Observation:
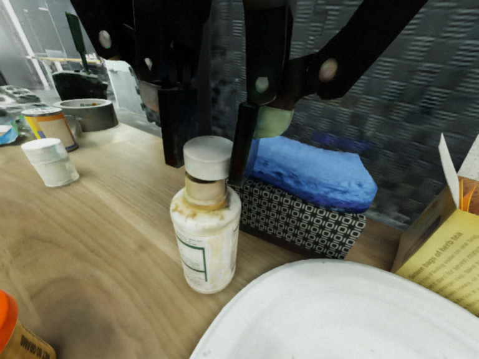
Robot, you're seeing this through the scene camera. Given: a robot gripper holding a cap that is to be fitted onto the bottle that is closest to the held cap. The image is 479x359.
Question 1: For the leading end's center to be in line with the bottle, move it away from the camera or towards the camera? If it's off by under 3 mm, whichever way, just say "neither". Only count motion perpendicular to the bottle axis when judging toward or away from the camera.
neither
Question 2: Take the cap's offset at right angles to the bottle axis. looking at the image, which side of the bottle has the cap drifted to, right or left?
right
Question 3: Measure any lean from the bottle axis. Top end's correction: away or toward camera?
away
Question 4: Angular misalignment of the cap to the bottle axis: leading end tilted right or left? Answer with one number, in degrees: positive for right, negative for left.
-0.7
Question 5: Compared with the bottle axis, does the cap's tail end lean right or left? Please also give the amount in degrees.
right, 0.7°
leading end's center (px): [211, 165]
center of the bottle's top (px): [204, 173]
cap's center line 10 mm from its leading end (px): [211, 148]
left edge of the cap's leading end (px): [184, 165]
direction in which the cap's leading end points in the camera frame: [-0.09, 0.78, 0.62]
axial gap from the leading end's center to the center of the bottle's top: 4 mm
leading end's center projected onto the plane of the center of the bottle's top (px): [211, 172]
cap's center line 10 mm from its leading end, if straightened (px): [210, 147]
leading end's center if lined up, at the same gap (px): [204, 166]
